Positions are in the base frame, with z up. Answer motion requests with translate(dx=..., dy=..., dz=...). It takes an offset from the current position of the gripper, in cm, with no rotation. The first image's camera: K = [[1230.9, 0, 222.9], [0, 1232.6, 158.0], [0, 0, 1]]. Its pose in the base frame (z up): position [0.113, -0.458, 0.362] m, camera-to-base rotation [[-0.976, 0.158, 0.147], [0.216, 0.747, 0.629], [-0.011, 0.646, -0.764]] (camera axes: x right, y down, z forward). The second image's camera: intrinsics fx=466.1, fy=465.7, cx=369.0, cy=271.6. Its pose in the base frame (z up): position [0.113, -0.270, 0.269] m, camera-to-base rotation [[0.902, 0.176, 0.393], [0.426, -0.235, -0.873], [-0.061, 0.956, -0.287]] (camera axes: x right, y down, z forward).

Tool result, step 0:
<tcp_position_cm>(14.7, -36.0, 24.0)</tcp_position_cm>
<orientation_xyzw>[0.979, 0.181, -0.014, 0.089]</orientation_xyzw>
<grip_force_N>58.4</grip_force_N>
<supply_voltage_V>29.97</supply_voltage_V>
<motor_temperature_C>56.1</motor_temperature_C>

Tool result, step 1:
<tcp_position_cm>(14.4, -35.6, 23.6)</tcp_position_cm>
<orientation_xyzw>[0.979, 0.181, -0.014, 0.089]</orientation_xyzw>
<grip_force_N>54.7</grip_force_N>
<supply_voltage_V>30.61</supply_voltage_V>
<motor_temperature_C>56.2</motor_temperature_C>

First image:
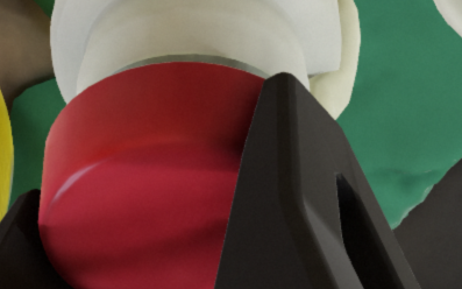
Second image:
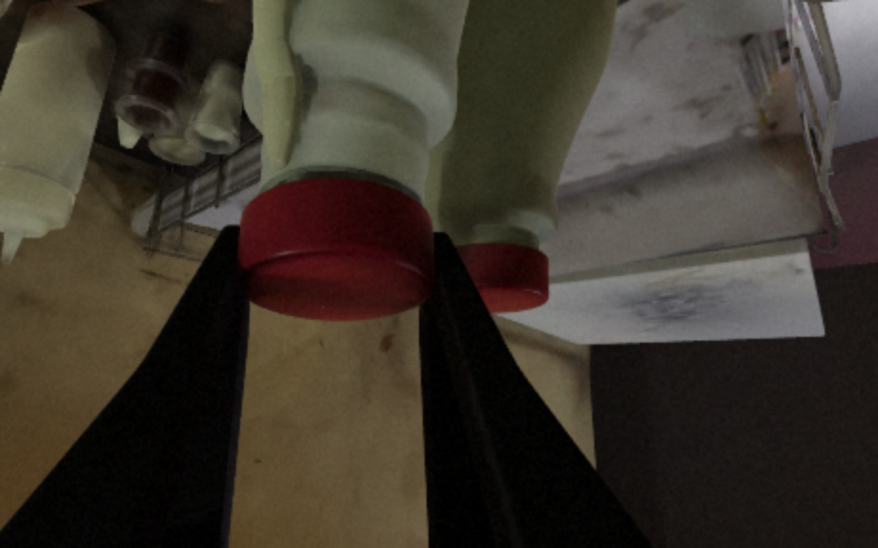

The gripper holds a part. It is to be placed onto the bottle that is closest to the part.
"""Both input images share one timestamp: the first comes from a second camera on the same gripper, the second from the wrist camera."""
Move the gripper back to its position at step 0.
translate(dx=0.3, dy=-0.4, dz=0.4)

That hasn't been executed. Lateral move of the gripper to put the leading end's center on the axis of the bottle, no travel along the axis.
translate(dx=-0.1, dy=0.2, dz=0.0)
